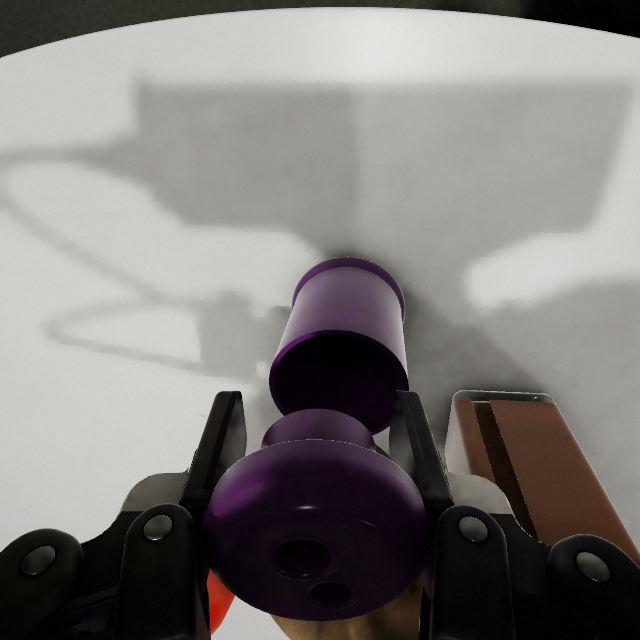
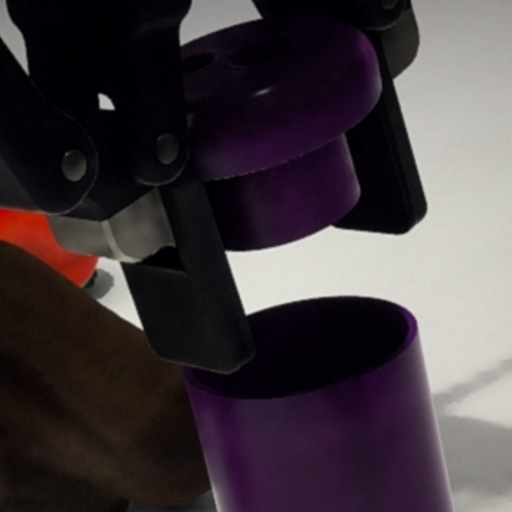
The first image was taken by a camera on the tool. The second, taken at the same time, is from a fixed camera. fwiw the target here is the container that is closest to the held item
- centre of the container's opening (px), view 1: (337, 389)
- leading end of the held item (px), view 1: (318, 452)
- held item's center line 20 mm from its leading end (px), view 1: (316, 525)
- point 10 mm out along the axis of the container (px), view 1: (334, 412)
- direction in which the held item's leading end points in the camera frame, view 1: [0.02, -0.49, 0.87]
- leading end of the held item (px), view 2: (279, 211)
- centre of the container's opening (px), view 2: (298, 344)
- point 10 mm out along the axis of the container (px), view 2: (286, 294)
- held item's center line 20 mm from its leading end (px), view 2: (248, 109)
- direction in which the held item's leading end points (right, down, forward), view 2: [0.34, 0.86, 0.39]
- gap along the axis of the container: 25.0 mm
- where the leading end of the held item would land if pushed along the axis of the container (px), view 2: (307, 338)
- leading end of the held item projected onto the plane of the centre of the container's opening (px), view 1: (328, 389)
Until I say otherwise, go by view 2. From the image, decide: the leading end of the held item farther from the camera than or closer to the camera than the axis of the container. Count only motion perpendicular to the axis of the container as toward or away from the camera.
farther
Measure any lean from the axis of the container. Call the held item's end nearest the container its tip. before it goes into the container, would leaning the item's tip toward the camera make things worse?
no
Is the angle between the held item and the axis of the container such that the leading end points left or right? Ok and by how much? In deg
4° right
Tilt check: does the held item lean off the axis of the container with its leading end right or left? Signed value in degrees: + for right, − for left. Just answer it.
4
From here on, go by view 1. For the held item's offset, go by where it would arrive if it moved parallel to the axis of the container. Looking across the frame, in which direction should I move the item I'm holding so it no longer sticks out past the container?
To the right.
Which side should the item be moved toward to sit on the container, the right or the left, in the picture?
right
